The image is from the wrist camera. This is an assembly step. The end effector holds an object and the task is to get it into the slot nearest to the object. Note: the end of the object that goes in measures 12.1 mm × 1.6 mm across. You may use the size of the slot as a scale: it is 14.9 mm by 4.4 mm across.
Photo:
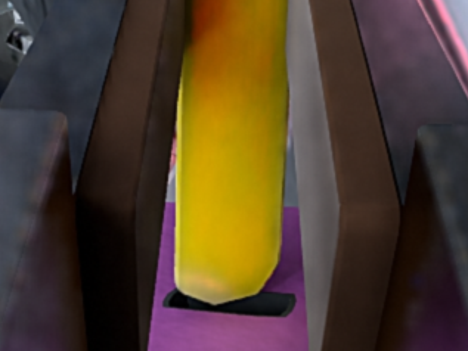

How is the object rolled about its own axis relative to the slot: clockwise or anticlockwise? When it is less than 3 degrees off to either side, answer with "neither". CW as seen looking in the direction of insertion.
Anticlockwise
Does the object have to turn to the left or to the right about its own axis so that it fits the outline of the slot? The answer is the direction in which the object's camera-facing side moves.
Left
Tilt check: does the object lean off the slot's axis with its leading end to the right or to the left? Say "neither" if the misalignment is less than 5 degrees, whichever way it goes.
Left
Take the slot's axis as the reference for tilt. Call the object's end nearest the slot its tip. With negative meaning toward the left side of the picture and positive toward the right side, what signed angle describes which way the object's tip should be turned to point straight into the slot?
+10°
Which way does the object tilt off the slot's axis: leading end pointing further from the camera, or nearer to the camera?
Further
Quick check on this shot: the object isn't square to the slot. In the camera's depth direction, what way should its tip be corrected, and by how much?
Toward the camera, 5°
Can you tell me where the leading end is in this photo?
(223, 303)
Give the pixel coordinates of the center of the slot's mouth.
(228, 301)
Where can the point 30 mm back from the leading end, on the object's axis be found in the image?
(231, 73)
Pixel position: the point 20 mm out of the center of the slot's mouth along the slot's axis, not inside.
(198, 152)
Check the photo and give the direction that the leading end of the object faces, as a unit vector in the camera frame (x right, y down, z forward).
[-0.01, 0.91, 0.40]
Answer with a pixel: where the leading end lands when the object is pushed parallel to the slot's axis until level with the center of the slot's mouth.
(223, 302)
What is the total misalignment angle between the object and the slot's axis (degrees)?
12 degrees
